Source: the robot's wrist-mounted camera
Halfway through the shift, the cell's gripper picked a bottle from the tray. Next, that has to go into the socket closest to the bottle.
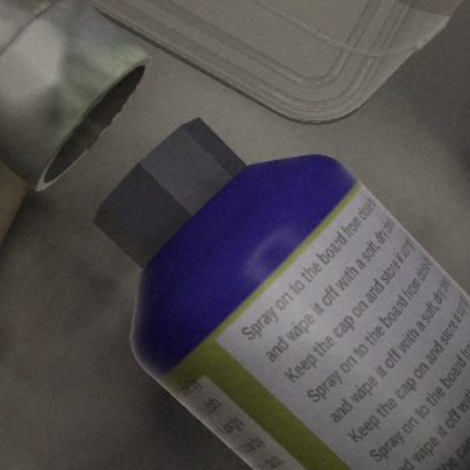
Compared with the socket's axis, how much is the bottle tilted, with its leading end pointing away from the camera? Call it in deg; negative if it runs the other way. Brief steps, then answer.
Leading end at [146, 169]
50 mm back along its center line: [348, 368]
If it were straight, that would be at [361, 348]
The difference has a component of 4.4 px closer to the camera
At about 1.37 px/mm, that's 4.4 / 1.37 = 3.2 mm
Its back end leans asin(3.2 / 50) = 4° that way, so its leading end points farther from the camera
Answer: 4
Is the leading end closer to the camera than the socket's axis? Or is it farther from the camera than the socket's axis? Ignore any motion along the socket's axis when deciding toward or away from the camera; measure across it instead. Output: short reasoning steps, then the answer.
Leading end at [146, 169], socket at [94, 124]
Gap along the axis ≈ 11.7 mm
Pushed straight in, it lands at [90, 122]
Its miss has a component of 4.8 px closer to the camera
Scale that way ≈ 0.83 px/mm
Offset = 4.8 / 0.83 = 5.8 mm
Answer: closer
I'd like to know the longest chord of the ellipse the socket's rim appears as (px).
154 px
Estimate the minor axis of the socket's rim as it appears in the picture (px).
22 px
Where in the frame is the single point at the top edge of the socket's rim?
[145, 65]
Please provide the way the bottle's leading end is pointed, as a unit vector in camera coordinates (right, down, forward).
[-0.69, -0.69, -0.21]
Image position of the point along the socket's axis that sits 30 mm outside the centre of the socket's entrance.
[229, 236]
